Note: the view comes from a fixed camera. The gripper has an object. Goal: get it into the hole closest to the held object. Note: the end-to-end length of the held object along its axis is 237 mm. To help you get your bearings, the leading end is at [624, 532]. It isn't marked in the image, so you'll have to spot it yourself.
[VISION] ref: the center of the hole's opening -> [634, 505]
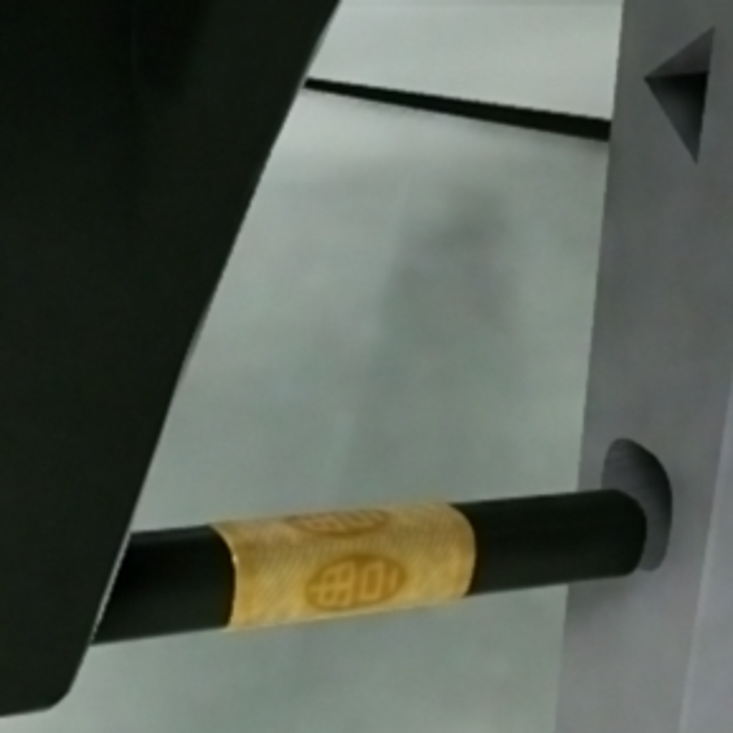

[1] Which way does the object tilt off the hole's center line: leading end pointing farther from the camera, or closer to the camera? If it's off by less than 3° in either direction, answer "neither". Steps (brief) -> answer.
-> If it were straight, the object would be seen about 59° from end-on
It's seen about 49° from end-on
Its back end leans 59 - 49 = 10° closer to the camera, so its leading end points farther from the camera
So: farther
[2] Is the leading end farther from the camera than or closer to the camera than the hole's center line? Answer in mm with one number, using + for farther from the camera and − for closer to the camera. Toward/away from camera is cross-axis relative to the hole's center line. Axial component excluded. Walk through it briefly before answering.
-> Leading end at [624, 532], hole at [634, 505]
Gap along the axis ≈ 1.7 mm
Pushed straight in, it lands at [641, 528]
Its miss has a component of 2.8 px closer to the camera
Scale that way ≈ 6.7 px/mm
Offset = 2.8 / 6.7 = 0.4 mm
So: -0.4
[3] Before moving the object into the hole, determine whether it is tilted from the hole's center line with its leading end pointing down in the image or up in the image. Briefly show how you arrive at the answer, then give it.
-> Leading end at [624, 532]
30 mm back along its center line: [299, 567]
If it were straight, that would be at [279, 604]
The difference has a component of 32.3 px up in the image
At about 13.72 px/mm, that's 32.3 / 13.72 = 2.4 mm
Its back end leans asin(2.4 / 30) = 5° that way, so its leading end points down in the image
So: down
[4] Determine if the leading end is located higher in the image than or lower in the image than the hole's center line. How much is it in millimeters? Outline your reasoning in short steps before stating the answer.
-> Leading end at [624, 532], hole at [634, 505]
Gap along the axis ≈ 1.7 mm
Pushed straight in, it lands at [641, 528]
Its miss has a component of 24.3 px down in the image
Scale that way ≈ 12.35 px/mm
Offset = 24.3 / 12.35 = 2.0 mm
So: lower, 2.0 mm
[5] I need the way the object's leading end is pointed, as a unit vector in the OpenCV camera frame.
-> [0.88, -0.15, 0.46]
